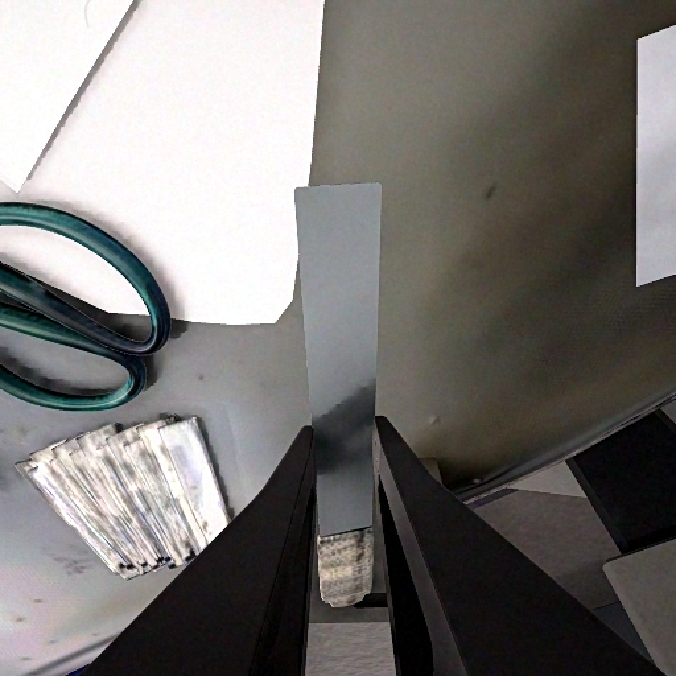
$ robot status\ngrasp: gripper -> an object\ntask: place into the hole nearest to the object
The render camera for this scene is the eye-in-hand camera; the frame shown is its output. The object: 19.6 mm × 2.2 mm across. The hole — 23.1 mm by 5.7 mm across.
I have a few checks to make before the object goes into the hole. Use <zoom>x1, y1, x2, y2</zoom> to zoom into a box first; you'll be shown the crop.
<zoom>250, 470, 440, 660</zoom>
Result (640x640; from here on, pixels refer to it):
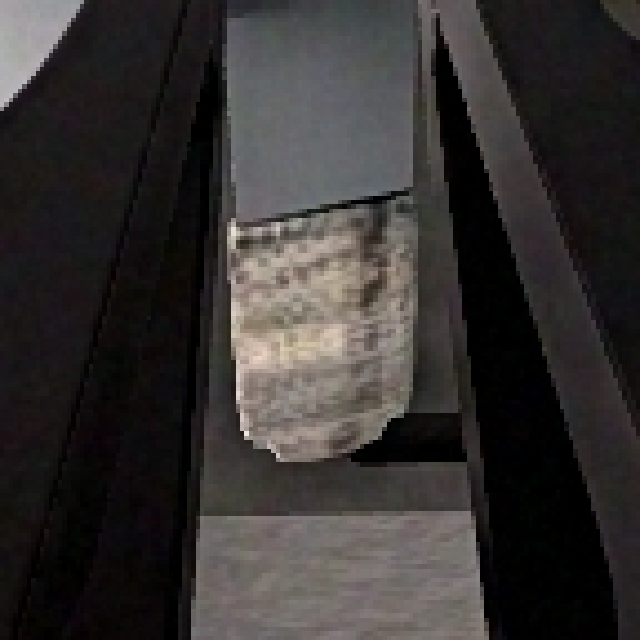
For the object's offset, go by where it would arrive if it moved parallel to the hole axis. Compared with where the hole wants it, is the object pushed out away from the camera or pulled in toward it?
Pulled in
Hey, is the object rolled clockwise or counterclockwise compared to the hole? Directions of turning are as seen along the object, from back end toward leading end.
counterclockwise
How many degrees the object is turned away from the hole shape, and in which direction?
12° counterclockwise
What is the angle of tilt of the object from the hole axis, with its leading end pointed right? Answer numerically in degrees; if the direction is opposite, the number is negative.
-1
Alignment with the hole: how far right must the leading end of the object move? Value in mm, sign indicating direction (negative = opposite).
13
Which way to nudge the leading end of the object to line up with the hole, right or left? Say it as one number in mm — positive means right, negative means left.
13
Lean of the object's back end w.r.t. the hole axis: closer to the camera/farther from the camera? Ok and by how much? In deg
farther, 1 deg
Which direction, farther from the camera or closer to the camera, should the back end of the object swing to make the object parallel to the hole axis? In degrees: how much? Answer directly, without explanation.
closer, 1 deg
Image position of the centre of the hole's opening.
(441, 437)
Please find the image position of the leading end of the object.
(328, 447)
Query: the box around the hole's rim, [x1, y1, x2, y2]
[345, 411, 537, 464]
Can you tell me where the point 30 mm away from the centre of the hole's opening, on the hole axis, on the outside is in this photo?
(445, 295)
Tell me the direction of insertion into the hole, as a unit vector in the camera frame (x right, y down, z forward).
[0.04, 0.85, 0.52]
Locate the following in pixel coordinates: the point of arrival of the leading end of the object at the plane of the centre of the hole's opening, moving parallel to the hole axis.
(331, 499)
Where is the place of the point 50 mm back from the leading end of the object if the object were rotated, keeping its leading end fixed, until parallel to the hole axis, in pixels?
(314, 172)
